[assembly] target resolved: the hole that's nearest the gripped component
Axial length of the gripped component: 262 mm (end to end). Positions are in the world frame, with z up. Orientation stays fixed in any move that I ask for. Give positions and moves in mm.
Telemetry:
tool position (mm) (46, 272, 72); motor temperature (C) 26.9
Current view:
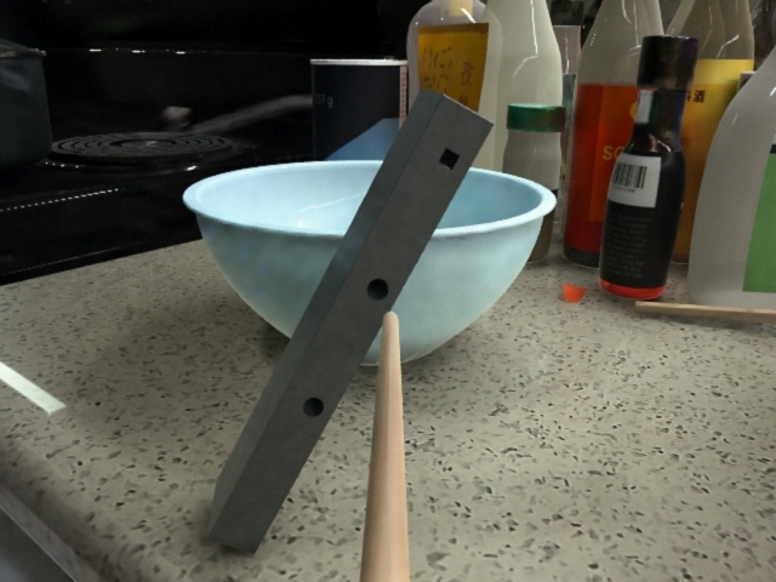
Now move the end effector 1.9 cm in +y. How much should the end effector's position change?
(0, 19, 0)
